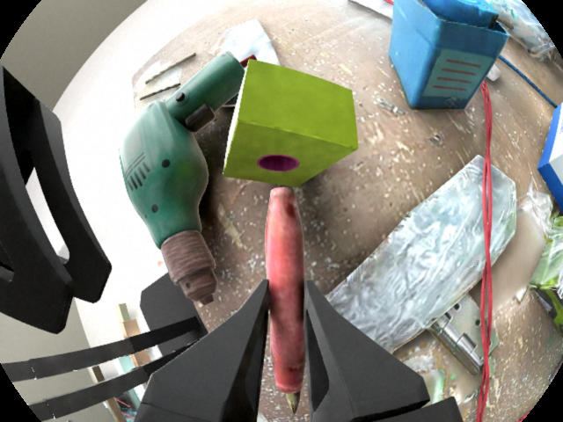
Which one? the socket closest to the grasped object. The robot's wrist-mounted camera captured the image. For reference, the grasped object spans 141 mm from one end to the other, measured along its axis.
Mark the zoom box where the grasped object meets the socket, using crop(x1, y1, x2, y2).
crop(200, 90, 450, 340)
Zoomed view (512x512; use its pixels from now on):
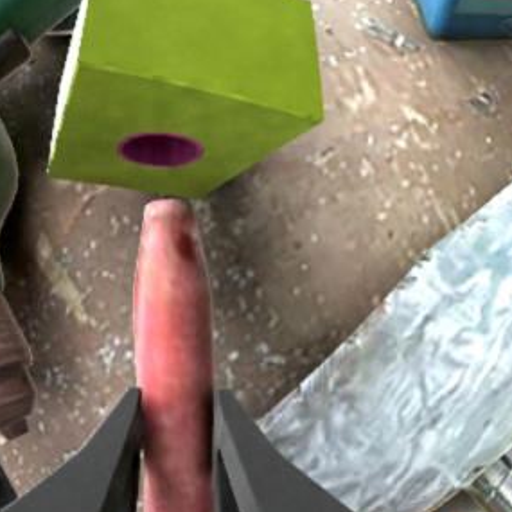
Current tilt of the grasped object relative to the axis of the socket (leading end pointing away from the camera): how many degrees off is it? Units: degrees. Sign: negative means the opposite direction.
1
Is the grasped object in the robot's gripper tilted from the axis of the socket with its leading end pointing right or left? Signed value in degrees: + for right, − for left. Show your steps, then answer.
Leading end at (168, 206)
50 mm back along its center line: (173, 399)
If it were straight, that would be at (157, 399)
The difference has a component of 16.0 px right
At about 3.96 px/mm, that's 16.0 / 3.96 = 4.0 mm
Its tail end leans asin(4.0 / 50) = 5° that way, so its leading end points left
Answer: -5
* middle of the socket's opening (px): (159, 151)
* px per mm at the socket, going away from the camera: 1.4
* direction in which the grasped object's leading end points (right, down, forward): [-0.03, -0.98, 0.18]
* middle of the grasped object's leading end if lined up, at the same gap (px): (156, 205)
